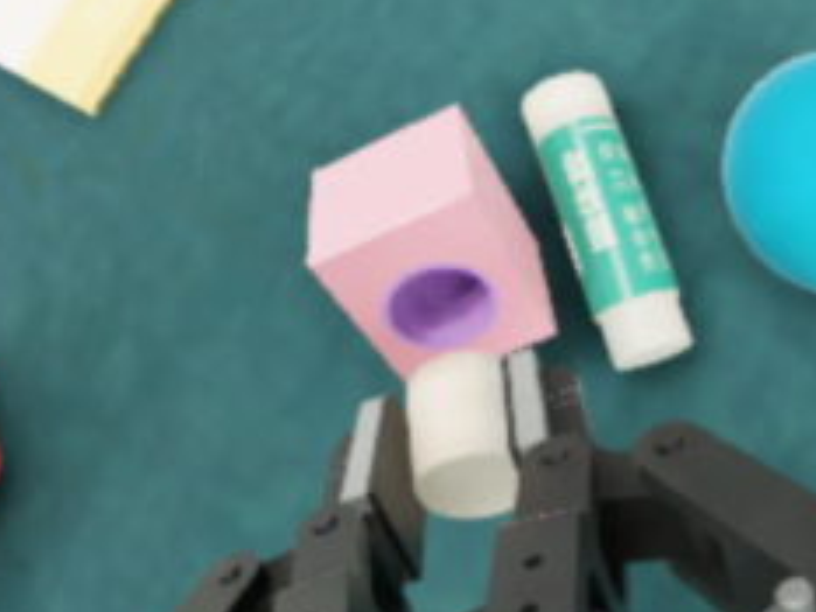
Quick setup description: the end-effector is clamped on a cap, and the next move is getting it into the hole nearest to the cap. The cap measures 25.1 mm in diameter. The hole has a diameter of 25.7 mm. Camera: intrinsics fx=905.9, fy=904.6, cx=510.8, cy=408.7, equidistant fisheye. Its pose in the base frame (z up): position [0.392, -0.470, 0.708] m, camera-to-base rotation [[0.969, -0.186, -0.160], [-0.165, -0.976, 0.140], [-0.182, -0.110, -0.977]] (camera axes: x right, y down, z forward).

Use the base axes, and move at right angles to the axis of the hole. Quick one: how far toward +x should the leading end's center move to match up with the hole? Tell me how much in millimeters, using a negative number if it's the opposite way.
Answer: -3.8
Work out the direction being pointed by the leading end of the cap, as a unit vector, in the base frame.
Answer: [-0.08, 0.87, -0.48]
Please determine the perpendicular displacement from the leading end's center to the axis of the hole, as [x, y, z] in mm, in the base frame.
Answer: [-3.8, -1.8, -2.3]
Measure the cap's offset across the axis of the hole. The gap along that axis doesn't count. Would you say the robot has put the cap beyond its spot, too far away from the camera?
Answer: No
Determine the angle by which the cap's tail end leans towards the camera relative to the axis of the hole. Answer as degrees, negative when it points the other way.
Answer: -2.1
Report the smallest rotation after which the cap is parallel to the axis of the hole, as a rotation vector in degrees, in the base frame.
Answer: [-2, 0, 0]
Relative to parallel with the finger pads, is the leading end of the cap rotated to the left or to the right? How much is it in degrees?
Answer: 1.6° right
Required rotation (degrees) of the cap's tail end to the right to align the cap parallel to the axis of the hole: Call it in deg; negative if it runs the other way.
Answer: -0.1
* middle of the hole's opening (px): (441, 307)
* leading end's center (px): (464, 389)
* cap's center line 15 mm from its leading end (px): (471, 444)
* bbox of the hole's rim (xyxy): [388, 268, 493, 344]
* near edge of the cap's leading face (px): (459, 351)
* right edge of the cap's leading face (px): (521, 382)
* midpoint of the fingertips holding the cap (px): (463, 429)
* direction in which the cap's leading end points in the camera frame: [-0.13, -0.78, 0.61]
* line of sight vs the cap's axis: 50.8°
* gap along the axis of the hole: 30.4 mm
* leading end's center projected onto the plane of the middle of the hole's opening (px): (452, 295)
